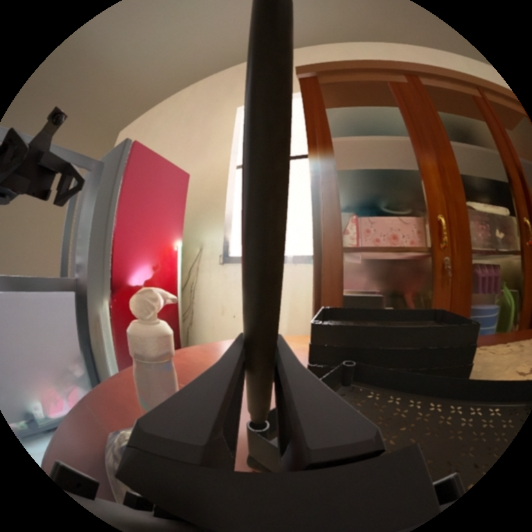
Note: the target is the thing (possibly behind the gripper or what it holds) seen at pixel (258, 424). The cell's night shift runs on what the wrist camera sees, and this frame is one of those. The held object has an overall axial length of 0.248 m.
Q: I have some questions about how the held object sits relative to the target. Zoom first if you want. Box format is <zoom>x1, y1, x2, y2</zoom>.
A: <zoom>200, 350, 300, 450</zoom>
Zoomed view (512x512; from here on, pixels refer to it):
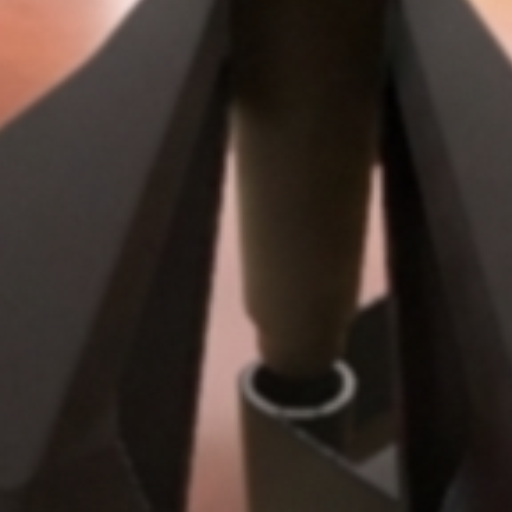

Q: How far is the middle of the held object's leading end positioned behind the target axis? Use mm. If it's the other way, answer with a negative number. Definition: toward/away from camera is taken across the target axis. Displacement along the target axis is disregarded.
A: 2.7

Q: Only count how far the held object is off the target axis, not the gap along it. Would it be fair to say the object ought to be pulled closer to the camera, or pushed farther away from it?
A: pulled

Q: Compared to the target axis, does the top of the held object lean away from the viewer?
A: No

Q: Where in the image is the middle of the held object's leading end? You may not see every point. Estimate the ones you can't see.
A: (300, 343)

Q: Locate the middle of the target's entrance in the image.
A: (297, 382)

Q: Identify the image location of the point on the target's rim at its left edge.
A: (252, 380)

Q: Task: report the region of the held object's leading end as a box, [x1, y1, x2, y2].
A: [256, 307, 344, 380]

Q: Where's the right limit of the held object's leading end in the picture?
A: (344, 344)

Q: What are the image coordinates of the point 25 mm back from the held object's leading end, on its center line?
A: (302, 272)

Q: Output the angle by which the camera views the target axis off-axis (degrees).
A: 49

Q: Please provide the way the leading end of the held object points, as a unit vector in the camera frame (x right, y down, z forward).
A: [-0.03, 0.91, 0.40]

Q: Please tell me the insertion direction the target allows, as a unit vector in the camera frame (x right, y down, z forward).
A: [-0.03, 1.00, -0.04]

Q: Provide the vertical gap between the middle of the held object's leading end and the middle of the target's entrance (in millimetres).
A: 6.3

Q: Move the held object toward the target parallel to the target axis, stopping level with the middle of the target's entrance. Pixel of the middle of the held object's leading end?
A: (299, 371)
